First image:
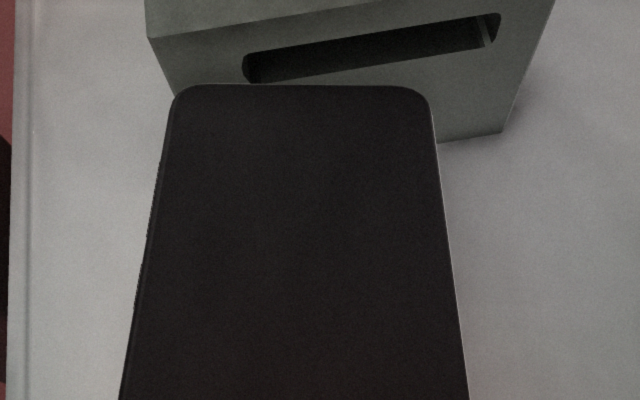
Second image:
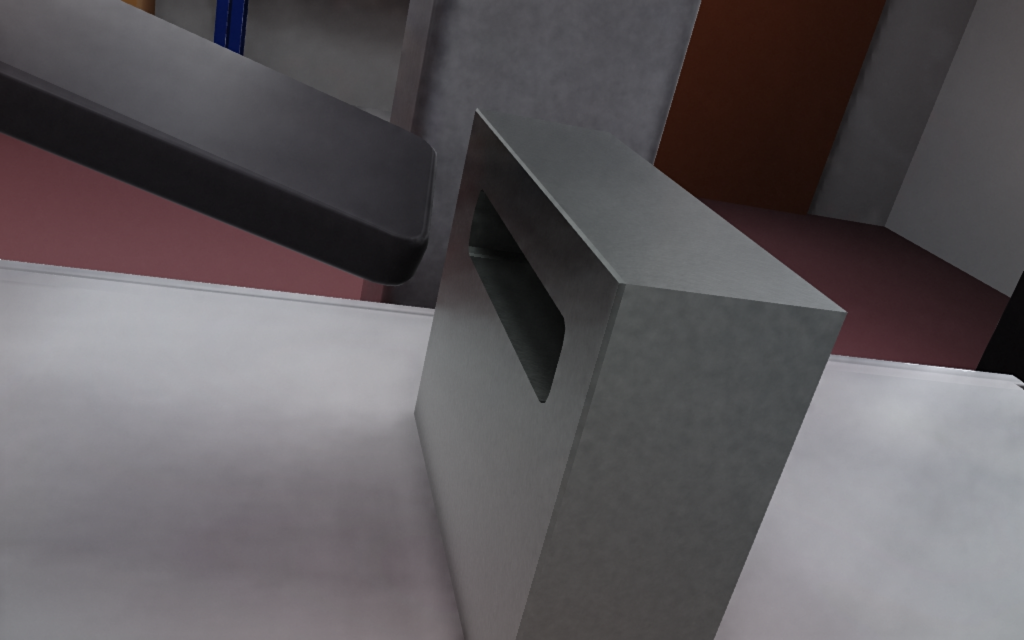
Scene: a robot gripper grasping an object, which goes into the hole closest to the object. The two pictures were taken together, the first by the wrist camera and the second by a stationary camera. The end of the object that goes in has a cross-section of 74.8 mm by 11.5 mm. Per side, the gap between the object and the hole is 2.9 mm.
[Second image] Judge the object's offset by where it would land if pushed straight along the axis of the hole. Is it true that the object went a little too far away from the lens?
Yes
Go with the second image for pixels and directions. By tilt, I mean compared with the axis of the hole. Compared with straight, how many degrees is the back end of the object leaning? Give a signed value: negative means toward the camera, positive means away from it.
+3°
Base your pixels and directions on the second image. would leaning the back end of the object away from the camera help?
no
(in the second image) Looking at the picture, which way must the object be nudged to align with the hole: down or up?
Down
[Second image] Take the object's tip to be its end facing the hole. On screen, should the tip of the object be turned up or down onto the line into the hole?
up
